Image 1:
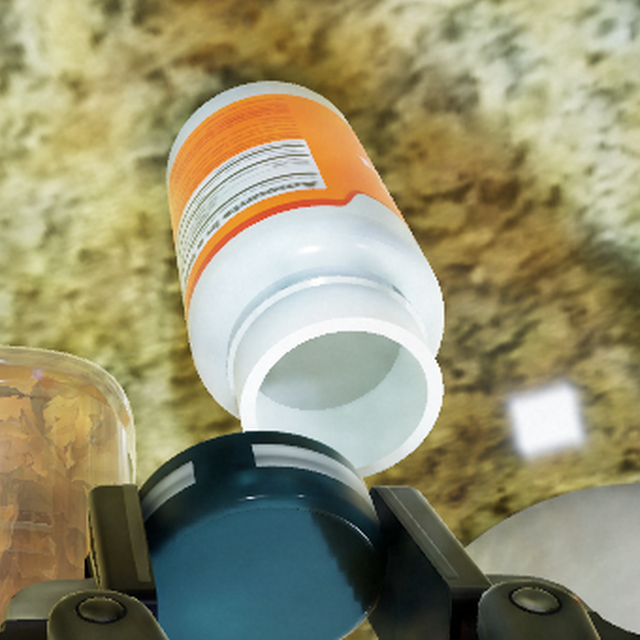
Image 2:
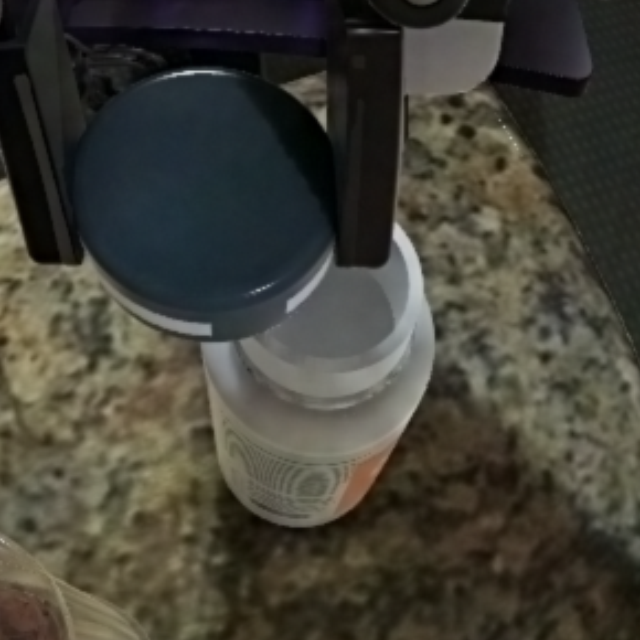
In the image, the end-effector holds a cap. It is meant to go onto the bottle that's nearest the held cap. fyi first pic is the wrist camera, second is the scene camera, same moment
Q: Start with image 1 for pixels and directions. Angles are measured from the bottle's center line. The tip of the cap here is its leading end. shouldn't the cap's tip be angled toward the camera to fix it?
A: no

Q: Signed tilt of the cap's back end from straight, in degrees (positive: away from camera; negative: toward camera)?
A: +4°

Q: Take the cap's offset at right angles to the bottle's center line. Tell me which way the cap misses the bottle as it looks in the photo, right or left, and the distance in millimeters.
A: Left, 20.0 millimeters

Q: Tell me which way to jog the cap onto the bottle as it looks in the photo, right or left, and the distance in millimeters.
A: Right, 20.0 millimeters
